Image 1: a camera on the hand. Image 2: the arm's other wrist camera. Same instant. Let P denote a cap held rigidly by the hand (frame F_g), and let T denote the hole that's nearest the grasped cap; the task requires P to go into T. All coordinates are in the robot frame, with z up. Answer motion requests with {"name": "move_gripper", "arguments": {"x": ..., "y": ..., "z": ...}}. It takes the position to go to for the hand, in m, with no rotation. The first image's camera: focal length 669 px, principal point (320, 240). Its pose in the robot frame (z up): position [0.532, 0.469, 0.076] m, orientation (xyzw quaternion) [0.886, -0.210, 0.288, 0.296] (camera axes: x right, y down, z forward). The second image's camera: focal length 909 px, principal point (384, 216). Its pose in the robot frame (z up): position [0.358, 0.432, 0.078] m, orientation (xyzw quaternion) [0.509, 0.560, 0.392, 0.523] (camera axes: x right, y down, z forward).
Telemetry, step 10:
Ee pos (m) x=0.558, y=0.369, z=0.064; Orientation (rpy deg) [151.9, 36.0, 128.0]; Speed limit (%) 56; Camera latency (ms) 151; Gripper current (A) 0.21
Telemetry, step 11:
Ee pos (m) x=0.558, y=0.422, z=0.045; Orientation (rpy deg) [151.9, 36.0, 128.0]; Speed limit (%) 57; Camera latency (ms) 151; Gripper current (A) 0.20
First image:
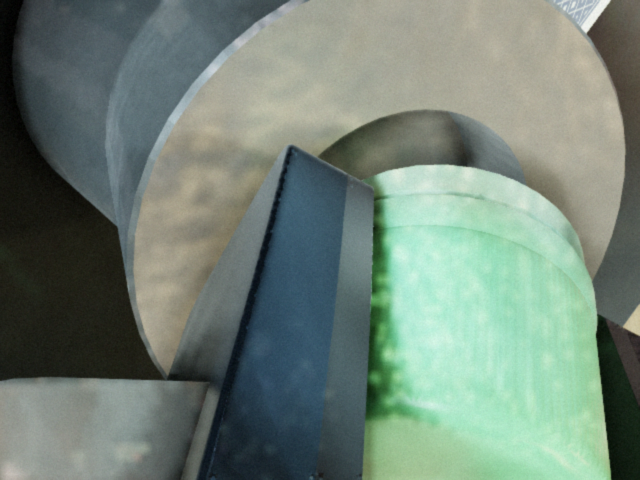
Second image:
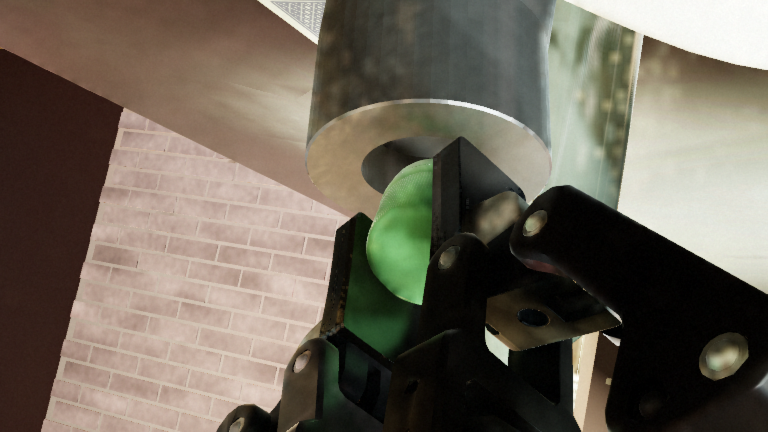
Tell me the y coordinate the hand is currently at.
0.422 m

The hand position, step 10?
x=0.558, y=0.369, z=0.064

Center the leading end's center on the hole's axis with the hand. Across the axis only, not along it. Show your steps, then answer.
Now at x=0.558, y=0.422, z=0.045
Move by x=0.000, y=-0.003, z=0.000
x: 0.558 + 0.000 = 0.558
y: 0.422 - 0.003 = 0.419
z: 0.045 + 0.000 = 0.045
So: {"name": "move_gripper", "arguments": {"x": 0.558, "y": 0.419, "z": 0.045}}
